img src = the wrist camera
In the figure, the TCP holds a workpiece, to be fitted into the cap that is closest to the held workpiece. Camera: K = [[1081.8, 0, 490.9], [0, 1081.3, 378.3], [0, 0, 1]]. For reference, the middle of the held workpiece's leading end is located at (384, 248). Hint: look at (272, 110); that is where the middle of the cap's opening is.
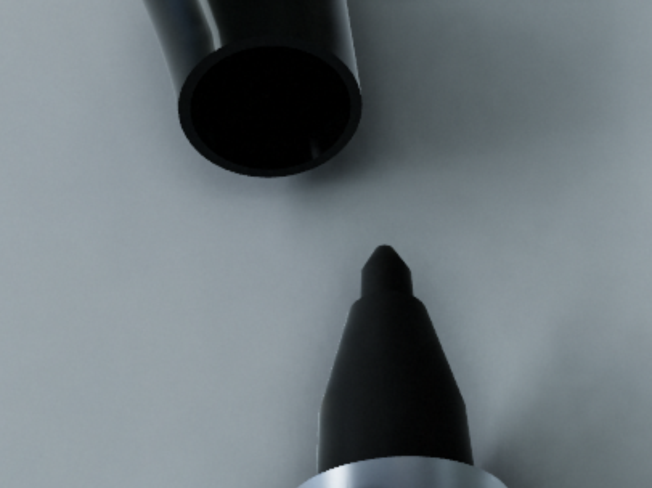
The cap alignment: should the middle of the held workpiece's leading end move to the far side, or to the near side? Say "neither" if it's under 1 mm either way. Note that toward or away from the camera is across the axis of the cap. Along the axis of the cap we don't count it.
neither
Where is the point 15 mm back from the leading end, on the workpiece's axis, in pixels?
(392, 406)
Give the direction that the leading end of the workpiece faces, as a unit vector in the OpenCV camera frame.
[-0.10, -0.82, 0.57]
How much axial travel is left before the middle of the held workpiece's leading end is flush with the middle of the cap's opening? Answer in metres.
0.0172 m
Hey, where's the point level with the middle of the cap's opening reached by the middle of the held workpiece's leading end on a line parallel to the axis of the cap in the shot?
(351, 104)
